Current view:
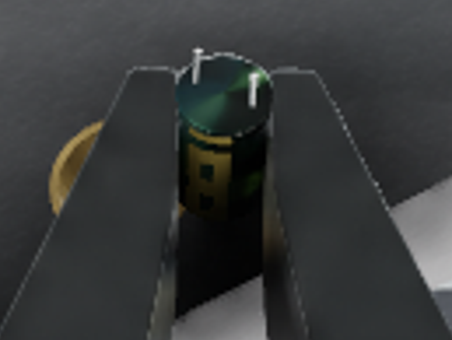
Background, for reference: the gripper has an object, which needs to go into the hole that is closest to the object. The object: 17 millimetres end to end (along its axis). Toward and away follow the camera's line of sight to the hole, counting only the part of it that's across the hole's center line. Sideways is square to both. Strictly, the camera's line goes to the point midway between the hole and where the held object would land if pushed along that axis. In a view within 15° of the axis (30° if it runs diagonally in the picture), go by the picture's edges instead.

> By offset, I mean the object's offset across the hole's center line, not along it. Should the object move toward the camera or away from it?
away
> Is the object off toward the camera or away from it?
toward
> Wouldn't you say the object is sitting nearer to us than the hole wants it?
Yes
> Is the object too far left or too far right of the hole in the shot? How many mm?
Right, 8.1 mm
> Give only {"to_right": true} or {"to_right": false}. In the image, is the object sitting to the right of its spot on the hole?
{"to_right": true}
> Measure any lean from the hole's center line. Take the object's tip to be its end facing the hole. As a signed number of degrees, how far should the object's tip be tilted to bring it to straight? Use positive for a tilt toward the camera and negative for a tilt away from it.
-7°
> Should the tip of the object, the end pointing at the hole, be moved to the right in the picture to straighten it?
Yes
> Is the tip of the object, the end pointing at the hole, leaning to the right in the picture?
No
